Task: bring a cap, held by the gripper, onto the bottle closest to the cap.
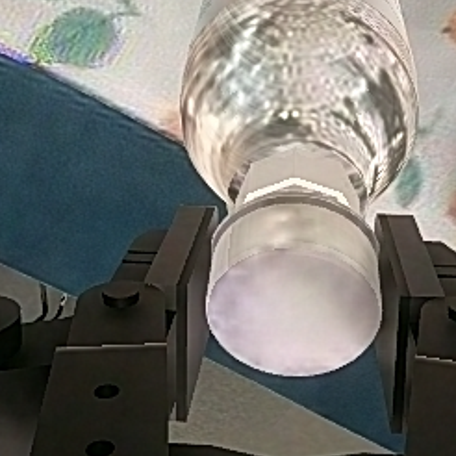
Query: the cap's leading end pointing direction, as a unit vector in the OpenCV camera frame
[0.04, -0.47, 0.88]

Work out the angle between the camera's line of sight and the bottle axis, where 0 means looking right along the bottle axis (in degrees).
39

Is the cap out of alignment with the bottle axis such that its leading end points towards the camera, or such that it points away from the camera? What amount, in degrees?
0°

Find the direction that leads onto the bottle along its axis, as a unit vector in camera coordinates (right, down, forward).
[0.03, -0.47, 0.88]

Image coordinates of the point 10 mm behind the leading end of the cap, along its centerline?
(293, 299)

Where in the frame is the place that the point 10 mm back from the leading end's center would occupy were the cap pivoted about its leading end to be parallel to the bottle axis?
(294, 299)

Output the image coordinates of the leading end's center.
(294, 260)

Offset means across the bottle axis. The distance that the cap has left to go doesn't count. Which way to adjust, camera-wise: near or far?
Far.

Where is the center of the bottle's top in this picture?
(296, 231)

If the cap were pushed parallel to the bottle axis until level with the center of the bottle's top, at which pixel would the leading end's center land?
(295, 215)
